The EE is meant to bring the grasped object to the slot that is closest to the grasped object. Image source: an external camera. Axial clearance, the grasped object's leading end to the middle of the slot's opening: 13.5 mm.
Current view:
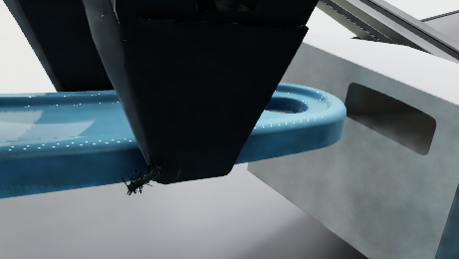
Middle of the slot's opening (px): (386,115)
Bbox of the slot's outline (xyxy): [341, 78, 438, 157]
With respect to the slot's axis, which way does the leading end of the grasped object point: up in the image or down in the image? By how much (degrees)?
4 degrees up
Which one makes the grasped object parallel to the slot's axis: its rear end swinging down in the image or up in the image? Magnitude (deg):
4 degrees up
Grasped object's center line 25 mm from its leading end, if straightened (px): (234,107)
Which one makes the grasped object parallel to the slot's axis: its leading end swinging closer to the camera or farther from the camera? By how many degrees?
2 degrees farther
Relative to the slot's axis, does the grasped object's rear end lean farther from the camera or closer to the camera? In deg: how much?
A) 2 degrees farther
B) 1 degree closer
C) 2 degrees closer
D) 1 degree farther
A
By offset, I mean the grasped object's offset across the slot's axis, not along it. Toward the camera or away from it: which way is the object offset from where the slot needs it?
Away
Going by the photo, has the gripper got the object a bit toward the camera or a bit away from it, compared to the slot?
A bit away from the camera, 5 mm.
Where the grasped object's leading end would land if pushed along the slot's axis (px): (371,107)
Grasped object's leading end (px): (330,107)
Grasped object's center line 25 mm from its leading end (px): (233,116)
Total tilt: 5 degrees
